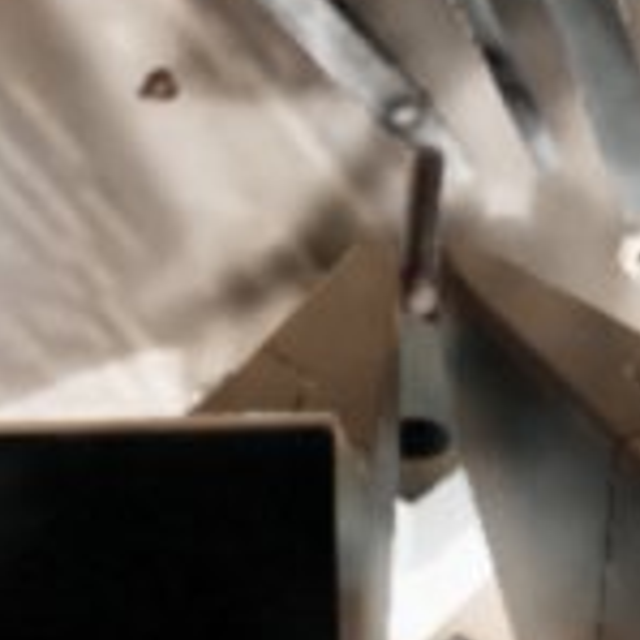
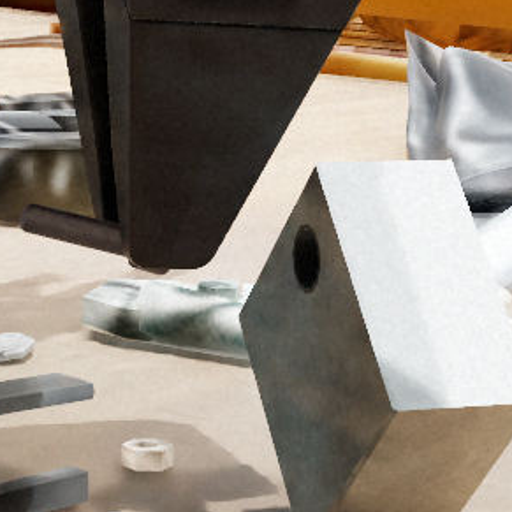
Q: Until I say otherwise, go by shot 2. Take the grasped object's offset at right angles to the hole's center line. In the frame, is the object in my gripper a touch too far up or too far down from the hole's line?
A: up
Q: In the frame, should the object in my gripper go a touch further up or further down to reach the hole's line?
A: down
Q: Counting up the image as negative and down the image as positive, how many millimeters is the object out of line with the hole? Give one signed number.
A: -2 mm
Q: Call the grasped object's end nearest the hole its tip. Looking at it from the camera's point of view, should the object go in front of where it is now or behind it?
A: behind
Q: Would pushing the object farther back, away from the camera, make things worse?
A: No
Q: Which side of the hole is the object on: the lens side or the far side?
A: the lens side
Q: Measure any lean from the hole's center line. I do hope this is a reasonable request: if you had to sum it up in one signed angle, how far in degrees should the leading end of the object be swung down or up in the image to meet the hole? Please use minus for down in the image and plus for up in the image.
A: +15°
